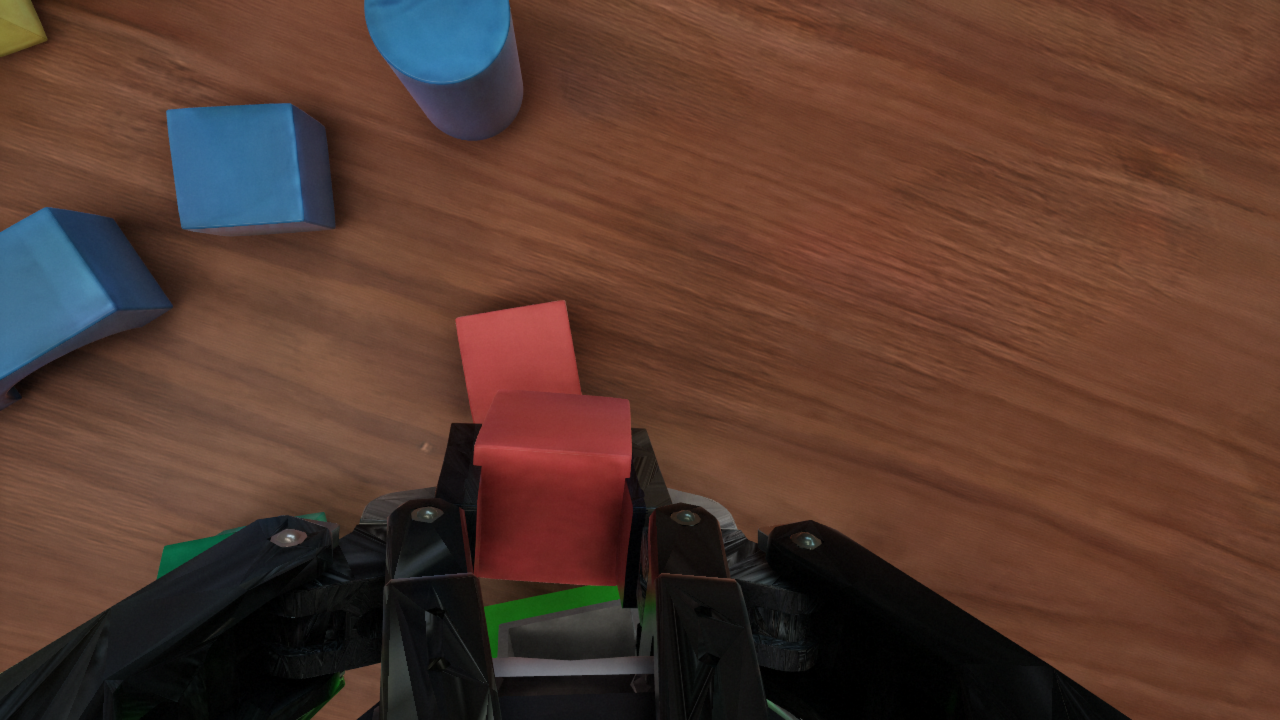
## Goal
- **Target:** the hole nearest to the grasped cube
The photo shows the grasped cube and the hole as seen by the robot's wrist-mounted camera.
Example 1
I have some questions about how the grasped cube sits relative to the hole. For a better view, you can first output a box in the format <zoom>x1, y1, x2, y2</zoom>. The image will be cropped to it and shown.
<zoom>280, 250, 750, 720</zoom>
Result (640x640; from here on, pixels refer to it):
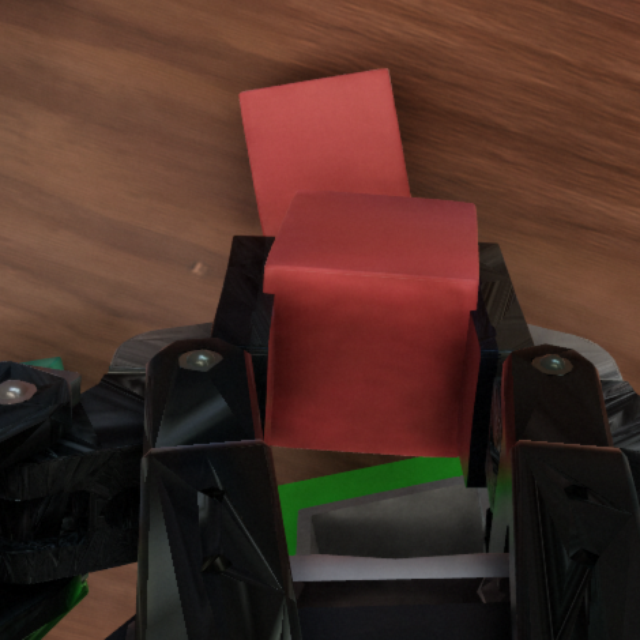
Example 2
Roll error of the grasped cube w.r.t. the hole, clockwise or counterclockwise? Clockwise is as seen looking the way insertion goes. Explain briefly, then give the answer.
Across its leading end, its midline runs from (274,391) to (460,404)
Matched to the hole, that would run from (272,397) to (460,398)
So it's rolled about 7° clockwise
=> clockwise
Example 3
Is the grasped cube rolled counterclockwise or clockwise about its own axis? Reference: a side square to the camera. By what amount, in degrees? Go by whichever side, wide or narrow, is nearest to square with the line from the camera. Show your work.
Across its leading end, its midline runs from (274,391) to (460,404)
Square to the camera, that would run from (273,393) to (460,402)
So it's rolled about 3° clockwise
=> 3 degrees clockwise
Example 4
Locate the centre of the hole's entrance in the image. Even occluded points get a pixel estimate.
(399,554)
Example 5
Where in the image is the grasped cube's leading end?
(367,398)
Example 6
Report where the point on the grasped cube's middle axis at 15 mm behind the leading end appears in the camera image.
(373,311)
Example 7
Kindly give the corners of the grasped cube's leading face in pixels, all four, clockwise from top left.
(288,344), (460,356), (460,461), (256,447)
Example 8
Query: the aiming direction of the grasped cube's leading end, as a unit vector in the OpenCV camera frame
[-0.09, 0.95, 0.31]
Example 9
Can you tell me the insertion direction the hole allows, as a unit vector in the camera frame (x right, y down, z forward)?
[0.13, 0.94, 0.31]
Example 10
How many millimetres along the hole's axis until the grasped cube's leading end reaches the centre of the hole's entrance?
30.8 mm
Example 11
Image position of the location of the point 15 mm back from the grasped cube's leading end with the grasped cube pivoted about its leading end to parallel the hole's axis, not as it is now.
(351,312)
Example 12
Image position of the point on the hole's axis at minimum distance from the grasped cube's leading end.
(368,392)
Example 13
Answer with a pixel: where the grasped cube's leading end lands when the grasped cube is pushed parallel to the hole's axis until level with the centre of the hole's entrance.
(399,560)
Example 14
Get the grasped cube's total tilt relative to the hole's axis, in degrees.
13
